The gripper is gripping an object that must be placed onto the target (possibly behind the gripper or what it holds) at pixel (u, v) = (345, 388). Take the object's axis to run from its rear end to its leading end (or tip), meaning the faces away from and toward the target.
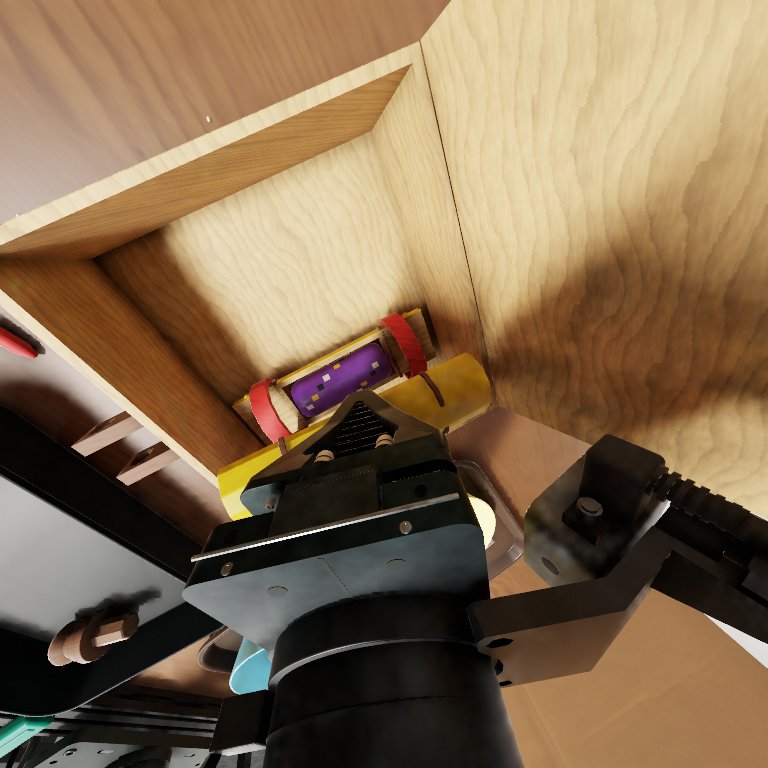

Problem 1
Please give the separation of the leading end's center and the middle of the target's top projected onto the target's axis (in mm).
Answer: 40.1 mm
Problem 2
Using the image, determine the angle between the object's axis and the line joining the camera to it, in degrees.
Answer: 39.4°
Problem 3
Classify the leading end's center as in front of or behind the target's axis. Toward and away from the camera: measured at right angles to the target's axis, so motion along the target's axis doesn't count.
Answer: Behind
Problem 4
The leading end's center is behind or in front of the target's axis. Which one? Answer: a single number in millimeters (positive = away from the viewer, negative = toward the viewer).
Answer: 11.6
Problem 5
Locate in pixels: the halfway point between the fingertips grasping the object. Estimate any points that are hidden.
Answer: [369, 423]
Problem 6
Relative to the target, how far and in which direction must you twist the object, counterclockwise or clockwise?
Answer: Twist it 6.8° counterclockwise.
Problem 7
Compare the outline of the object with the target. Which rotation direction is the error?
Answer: Clockwise
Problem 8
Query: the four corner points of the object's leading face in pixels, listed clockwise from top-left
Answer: [216, 467], [465, 349], [471, 406], [261, 518]
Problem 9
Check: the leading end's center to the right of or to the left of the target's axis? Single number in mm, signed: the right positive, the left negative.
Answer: 2.0
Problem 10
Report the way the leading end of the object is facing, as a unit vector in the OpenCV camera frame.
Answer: [-0.39, -0.40, 0.83]
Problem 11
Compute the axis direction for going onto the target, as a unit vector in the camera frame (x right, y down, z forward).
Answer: [-0.29, -0.42, 0.86]
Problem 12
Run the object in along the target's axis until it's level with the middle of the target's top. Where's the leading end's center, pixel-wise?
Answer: [353, 400]
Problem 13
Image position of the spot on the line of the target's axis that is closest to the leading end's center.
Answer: [357, 417]
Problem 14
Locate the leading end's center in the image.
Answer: [366, 431]
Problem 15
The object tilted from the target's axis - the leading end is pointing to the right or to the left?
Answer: Left
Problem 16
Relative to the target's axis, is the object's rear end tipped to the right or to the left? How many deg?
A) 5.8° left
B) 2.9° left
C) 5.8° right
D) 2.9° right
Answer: C
